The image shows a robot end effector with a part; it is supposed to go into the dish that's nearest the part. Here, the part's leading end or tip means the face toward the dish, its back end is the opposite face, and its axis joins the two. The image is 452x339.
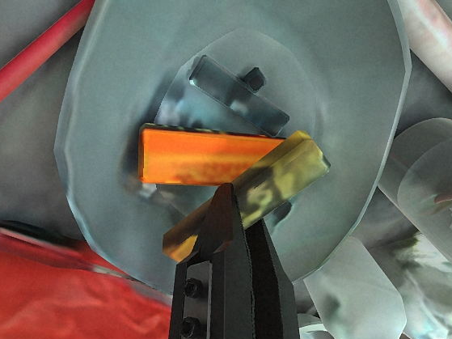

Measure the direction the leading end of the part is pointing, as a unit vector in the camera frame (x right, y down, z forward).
[-0.13, -0.60, 0.79]
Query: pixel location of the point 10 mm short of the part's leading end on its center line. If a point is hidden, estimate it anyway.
[241, 216]
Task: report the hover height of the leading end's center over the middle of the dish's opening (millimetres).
2.9 mm
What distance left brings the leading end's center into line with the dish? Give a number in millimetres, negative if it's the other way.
-6.0
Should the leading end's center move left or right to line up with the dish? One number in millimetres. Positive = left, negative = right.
-6.0
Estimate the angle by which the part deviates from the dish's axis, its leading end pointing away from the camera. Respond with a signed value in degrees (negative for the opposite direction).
-1.1
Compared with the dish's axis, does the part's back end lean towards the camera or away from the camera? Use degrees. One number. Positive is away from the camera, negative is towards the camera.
1.1
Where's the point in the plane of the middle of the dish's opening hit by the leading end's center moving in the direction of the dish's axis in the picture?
[236, 196]
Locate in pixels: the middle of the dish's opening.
[245, 179]
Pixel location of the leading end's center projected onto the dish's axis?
[247, 183]
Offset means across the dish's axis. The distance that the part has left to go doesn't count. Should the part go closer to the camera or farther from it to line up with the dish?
Closer
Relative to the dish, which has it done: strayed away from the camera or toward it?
away
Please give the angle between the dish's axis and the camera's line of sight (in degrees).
34.8°
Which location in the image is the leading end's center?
[237, 200]
